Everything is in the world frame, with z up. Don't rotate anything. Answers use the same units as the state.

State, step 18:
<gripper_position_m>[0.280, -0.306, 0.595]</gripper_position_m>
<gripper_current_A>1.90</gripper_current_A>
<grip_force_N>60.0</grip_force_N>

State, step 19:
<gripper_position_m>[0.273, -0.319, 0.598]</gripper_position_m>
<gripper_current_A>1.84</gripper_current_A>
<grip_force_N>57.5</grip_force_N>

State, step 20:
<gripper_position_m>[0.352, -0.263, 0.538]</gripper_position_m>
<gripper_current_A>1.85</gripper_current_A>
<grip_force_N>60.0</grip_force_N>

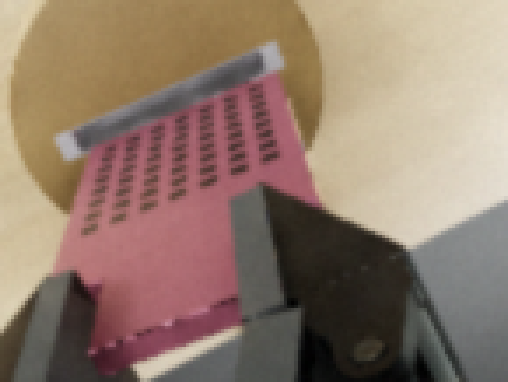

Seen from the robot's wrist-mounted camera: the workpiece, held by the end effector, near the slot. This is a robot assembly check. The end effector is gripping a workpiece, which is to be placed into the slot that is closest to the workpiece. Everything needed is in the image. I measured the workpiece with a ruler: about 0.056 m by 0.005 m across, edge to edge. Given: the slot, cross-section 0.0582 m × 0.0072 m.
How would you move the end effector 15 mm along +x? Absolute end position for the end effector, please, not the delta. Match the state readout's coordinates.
[0.367, -0.263, 0.538]
